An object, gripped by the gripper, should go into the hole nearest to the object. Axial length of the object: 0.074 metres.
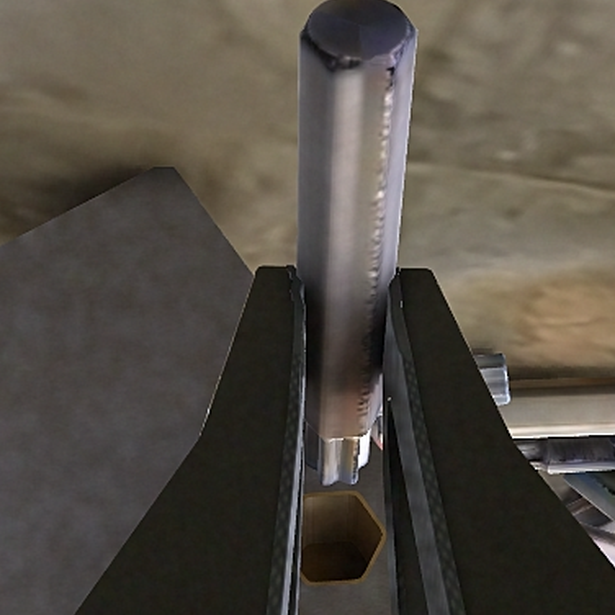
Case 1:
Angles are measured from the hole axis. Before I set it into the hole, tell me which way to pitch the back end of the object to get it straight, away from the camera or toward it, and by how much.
Toward the camera by 9.1°
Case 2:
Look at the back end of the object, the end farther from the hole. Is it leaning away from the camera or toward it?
Away
